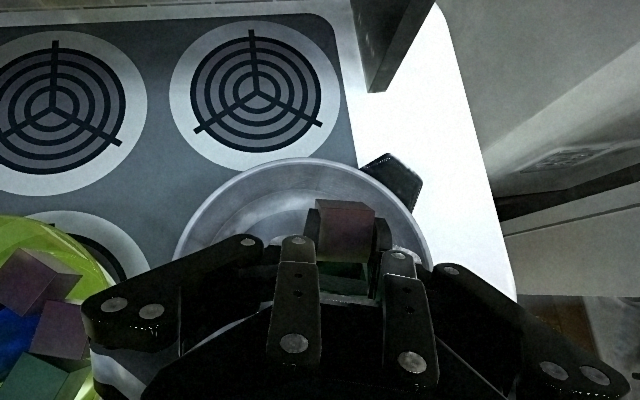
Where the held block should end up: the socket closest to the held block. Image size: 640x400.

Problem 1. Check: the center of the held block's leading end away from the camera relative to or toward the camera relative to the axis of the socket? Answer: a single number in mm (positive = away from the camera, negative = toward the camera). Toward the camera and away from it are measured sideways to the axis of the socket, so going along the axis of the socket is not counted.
-2
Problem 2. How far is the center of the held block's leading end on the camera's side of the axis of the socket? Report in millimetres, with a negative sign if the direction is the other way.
2
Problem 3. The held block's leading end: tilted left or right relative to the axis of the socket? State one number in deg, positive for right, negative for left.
3
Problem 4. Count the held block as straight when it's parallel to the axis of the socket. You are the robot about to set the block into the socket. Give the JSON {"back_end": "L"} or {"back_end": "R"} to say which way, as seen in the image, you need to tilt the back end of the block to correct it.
{"back_end": "R"}
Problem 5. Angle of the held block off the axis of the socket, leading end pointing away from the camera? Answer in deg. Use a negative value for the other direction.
0
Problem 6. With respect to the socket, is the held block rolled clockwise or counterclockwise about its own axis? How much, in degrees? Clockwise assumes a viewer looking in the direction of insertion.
10° counterclockwise
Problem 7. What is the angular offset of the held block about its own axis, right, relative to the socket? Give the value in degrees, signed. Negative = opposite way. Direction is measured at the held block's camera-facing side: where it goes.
10
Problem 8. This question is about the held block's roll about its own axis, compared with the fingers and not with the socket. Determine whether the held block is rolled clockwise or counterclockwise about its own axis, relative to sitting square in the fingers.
Counterclockwise
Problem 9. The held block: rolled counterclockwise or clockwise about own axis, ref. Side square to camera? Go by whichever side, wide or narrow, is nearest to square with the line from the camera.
Counterclockwise
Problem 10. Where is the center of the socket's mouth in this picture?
(338, 267)
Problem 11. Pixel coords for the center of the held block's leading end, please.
(338, 254)
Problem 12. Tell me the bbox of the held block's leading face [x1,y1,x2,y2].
[311, 245, 369, 263]
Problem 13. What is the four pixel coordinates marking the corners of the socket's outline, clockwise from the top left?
(315, 256), (362, 263), (366, 280), (311, 272)
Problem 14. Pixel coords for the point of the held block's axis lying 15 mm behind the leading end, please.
(341, 224)
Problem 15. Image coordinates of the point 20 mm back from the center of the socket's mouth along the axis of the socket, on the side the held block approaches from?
(344, 229)
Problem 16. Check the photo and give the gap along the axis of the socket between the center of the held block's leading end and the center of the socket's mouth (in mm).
8
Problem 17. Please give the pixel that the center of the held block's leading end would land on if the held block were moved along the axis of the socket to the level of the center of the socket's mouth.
(336, 268)
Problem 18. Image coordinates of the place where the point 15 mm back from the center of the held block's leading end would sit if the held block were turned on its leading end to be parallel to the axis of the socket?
(343, 224)
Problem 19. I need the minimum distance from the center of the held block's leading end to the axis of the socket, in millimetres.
2
